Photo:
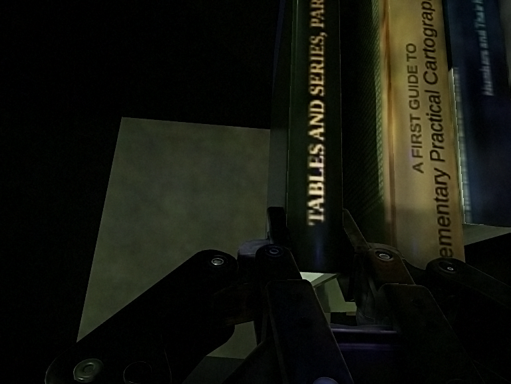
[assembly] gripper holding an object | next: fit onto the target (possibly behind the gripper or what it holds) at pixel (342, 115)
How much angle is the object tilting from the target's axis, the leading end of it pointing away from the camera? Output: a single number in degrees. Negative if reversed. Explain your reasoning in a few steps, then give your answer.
If it were straight, the object would be seen about 83° from end-on
It's seen about 82° from end-on
Its back end leans 83 - 82 = 1° nearer to the camera, so its leading end points further from the camera
Answer: 1

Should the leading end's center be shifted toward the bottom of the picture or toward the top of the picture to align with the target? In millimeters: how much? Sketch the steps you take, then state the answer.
Leading end at (309, 112), target at (342, 115)
Gap along the axis ≈ 20.6 mm
Pushed straight on, it lands at (340, 115)
Its miss has a component of 0.2 px toward the top of the picture
Scale that way ≈ 1.56 px/mm
Offset = 0.2 / 1.56 = 0.1 mm
Answer: Down, 0.1 mm

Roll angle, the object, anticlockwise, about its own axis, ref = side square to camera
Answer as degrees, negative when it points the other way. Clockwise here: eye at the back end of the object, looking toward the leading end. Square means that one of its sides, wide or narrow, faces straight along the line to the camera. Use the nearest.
31

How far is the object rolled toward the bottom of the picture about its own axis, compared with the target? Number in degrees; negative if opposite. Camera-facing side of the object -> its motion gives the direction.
-1

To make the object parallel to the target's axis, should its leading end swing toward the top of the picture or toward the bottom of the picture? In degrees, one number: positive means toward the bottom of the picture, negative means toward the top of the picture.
1

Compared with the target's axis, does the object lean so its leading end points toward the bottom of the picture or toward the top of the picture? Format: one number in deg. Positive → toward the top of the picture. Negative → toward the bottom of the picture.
1
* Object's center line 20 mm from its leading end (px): (279, 110)
